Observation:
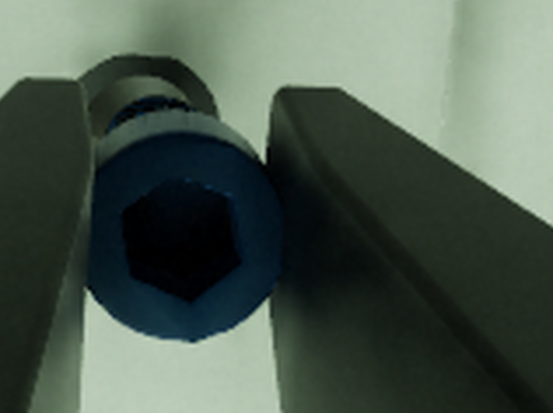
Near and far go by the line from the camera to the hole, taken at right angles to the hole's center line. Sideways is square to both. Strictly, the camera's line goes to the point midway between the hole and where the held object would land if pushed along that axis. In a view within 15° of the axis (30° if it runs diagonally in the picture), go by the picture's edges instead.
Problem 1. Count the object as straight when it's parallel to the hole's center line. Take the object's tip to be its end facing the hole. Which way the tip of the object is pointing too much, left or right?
It points too much to the right.
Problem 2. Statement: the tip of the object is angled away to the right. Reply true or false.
true
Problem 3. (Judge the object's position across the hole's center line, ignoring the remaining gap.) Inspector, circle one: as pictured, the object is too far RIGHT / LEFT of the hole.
Right
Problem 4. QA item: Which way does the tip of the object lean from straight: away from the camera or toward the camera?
The tip leans 14° away from the camera.
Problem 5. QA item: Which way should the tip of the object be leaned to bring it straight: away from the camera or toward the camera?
The tip should be leaned 14° toward the camera.
